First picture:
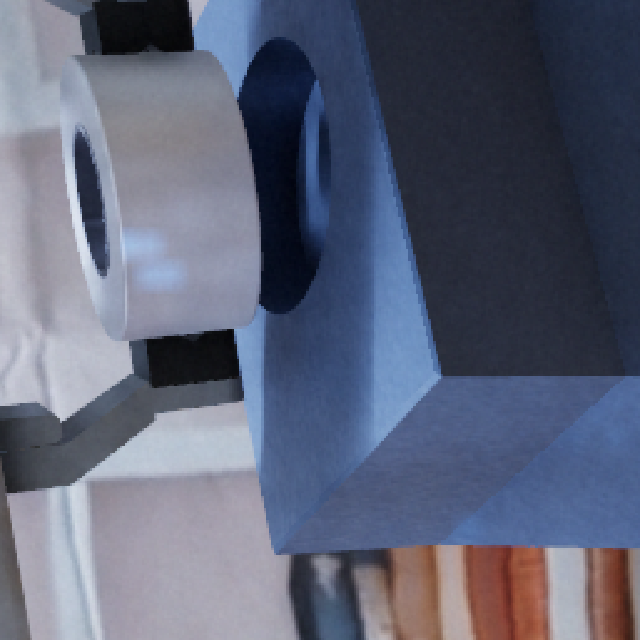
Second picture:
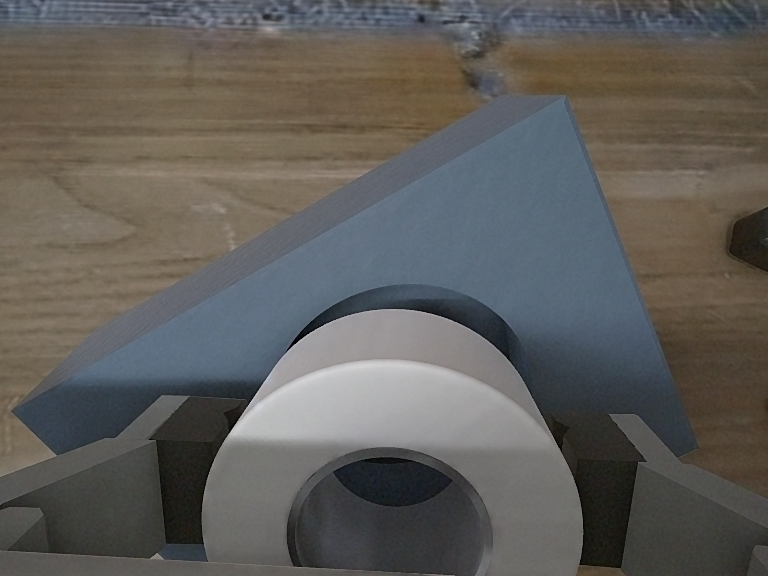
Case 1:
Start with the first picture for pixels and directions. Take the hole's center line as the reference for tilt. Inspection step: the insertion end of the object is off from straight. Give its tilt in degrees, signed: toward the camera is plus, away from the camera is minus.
7°
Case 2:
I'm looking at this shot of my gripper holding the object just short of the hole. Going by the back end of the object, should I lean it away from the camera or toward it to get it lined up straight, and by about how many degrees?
Toward the camera, 7°
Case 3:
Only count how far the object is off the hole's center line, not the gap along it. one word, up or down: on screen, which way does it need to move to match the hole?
up
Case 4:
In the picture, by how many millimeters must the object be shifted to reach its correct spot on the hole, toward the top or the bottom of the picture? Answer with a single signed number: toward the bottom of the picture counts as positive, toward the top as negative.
-3 mm
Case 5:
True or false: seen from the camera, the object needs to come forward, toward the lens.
False
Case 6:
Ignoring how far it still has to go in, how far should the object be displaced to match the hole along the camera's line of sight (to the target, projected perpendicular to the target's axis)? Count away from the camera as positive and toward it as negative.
+1 mm
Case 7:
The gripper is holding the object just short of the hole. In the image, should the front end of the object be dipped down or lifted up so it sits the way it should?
down
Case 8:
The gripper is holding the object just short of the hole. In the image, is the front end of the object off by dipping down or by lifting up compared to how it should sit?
up
